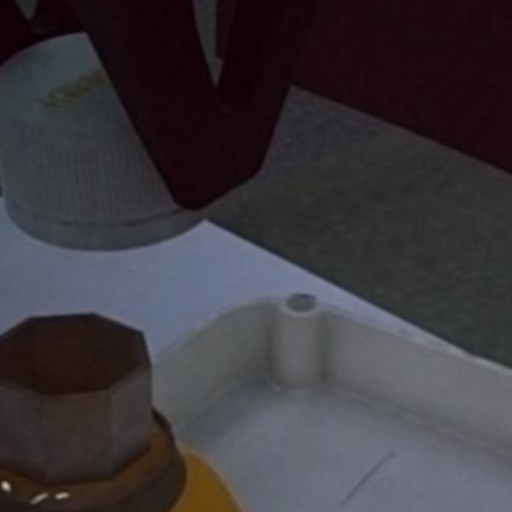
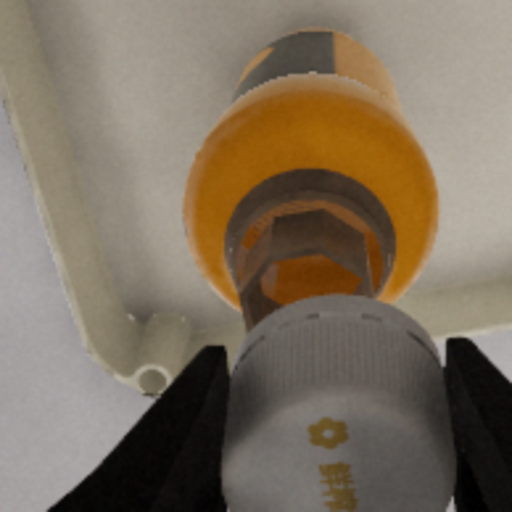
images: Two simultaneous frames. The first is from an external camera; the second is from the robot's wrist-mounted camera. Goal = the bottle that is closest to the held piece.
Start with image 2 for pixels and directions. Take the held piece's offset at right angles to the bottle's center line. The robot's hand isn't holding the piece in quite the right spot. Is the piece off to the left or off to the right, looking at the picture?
It's off to the right.
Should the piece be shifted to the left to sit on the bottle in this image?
Yes
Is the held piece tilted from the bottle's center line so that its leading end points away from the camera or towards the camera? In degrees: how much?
Towards, 7°
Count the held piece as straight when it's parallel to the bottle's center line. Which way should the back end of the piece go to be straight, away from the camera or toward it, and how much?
Toward the camera, 7 degrees.
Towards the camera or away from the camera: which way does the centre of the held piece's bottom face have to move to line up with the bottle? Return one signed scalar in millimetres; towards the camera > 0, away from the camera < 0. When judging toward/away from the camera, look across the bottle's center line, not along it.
-6
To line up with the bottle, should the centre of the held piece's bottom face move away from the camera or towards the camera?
Away
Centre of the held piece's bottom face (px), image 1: (115, 193)
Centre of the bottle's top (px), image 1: (68, 354)
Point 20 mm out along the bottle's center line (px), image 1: (64, 241)
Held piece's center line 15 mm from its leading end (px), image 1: (104, 101)
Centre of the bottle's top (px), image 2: (308, 309)
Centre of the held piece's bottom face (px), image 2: (337, 379)
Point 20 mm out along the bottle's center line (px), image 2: (305, 377)
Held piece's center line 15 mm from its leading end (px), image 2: (339, 463)
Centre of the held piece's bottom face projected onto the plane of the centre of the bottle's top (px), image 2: (335, 281)
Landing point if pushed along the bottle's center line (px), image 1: (118, 354)
